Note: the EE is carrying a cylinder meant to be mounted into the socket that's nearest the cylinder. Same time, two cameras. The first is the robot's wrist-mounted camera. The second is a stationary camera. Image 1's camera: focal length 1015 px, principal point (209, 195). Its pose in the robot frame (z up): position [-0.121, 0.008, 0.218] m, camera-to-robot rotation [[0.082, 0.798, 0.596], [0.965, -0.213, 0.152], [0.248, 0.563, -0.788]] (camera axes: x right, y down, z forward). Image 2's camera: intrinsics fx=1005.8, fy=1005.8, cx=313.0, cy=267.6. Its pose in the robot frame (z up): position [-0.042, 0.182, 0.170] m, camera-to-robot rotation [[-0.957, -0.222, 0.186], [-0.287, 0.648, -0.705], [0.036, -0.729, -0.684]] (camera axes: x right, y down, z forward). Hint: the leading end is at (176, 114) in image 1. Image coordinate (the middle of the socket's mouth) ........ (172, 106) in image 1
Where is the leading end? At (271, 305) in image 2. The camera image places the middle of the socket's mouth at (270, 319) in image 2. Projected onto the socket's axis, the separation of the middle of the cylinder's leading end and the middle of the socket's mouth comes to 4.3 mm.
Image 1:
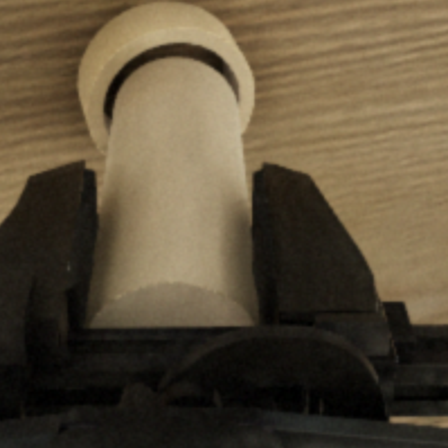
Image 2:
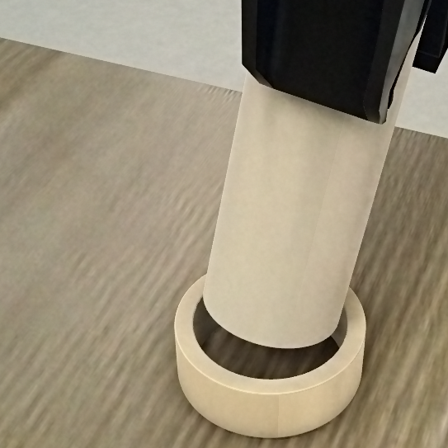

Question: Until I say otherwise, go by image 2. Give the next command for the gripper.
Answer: Tilt the cylinder's tail end 11 deg left and 10 deg to the near side, pivoting on its leading end. Then slide it straight in.
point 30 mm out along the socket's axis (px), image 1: (203, 175)
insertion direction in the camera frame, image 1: [-0.25, -0.56, 0.79]
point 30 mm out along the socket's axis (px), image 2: (271, 211)
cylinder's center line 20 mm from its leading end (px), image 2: (290, 225)
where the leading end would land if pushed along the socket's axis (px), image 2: (271, 319)
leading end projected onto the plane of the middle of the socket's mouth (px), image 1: (172, 105)
